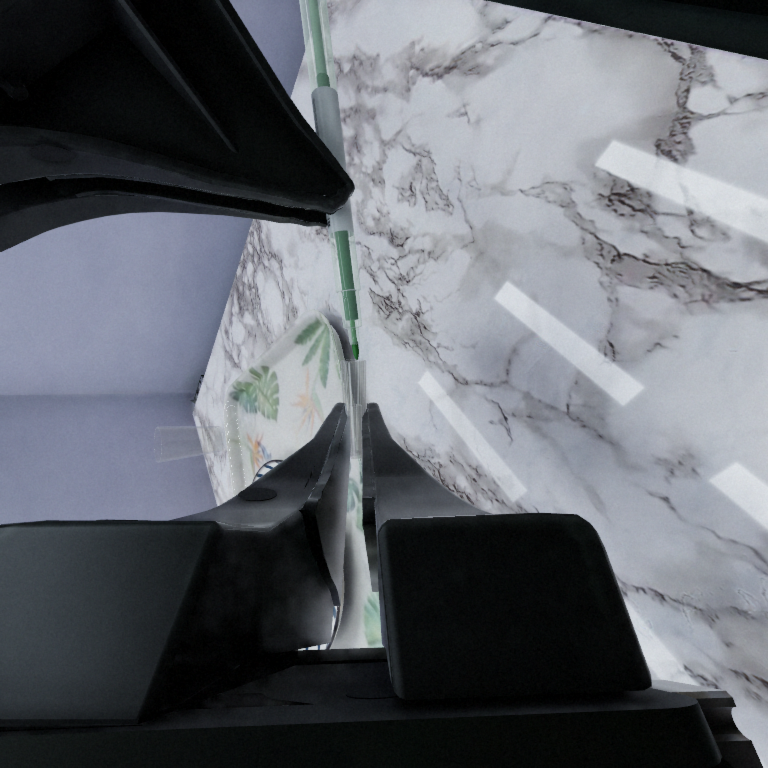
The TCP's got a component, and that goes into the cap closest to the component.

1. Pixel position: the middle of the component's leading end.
(356, 360)

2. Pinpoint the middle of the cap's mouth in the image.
(353, 360)

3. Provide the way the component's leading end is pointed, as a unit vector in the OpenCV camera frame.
[0.11, 0.99, 0.11]

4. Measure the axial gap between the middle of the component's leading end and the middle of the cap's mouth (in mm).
0.6 mm

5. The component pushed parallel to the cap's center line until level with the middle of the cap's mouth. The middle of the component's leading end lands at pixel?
(357, 361)

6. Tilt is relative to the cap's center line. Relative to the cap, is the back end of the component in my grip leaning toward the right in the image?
No

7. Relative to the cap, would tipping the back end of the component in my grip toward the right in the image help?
Yes

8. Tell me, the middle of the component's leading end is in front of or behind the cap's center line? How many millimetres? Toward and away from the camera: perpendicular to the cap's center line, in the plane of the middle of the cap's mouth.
Hard to tell from this view: probably between 11.0 mm in front and 9.0 mm behind. A closer look or another angle would help.

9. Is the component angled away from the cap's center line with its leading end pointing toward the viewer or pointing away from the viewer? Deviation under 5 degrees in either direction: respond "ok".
ok

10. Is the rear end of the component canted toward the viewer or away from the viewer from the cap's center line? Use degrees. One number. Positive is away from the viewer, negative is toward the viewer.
+3
